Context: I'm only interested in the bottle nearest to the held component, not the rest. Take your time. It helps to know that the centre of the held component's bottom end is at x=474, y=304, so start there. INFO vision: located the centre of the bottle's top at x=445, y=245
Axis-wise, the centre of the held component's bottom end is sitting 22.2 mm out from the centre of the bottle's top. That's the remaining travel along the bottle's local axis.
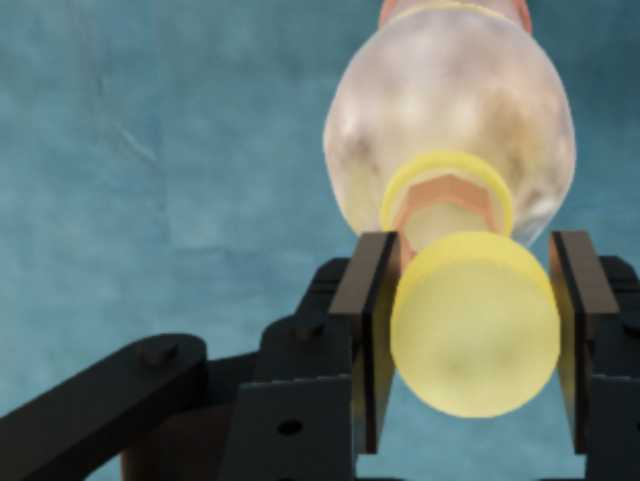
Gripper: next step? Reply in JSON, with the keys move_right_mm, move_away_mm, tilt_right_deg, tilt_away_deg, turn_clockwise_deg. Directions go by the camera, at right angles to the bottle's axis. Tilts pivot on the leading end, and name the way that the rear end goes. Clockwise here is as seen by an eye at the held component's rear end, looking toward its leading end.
{"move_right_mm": -5.8, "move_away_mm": 0.9, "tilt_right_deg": 0, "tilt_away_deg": 8, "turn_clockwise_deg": 0}
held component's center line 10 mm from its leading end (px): x=475, y=330
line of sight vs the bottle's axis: 30°
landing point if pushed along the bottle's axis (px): x=473, y=242
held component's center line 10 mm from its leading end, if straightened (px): x=475, y=338
